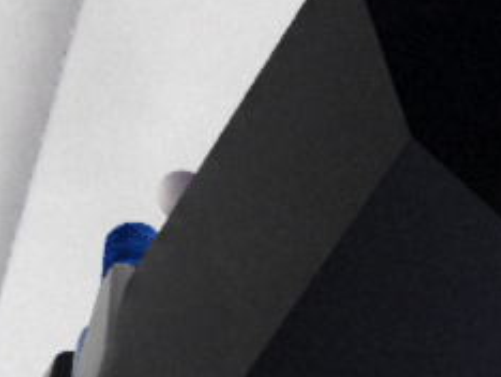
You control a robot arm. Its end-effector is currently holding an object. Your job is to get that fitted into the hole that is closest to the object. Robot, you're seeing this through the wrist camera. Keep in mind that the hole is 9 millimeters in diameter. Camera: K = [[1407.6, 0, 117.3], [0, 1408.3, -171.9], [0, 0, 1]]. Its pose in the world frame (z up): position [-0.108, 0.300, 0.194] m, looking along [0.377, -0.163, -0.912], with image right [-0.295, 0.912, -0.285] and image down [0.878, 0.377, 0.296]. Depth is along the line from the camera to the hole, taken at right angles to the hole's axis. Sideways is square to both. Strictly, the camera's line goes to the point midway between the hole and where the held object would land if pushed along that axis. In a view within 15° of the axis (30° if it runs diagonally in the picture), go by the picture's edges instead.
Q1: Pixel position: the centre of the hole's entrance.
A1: (186, 198)

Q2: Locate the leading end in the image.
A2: (133, 244)

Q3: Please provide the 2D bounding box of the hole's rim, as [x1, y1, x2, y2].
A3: [156, 171, 216, 225]

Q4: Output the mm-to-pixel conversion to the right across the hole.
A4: 7.0

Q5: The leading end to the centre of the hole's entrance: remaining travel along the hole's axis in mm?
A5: 13.9 mm

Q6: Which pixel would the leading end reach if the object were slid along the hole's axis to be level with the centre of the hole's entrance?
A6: (159, 190)

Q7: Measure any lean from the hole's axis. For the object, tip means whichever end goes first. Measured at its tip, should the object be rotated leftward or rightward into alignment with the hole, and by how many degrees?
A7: Rightward, 14°

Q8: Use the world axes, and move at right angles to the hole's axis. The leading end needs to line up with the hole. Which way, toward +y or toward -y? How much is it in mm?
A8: +y, 4.0 mm

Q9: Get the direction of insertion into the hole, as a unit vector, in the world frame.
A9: [0.00, 0.00, -1.00]

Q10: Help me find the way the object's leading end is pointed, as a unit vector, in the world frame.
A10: [0.00, -0.24, -0.97]

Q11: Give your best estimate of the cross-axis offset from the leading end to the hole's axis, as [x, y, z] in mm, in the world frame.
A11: [-0.6, 4.0, 0.0]

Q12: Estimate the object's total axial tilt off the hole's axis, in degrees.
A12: 14°
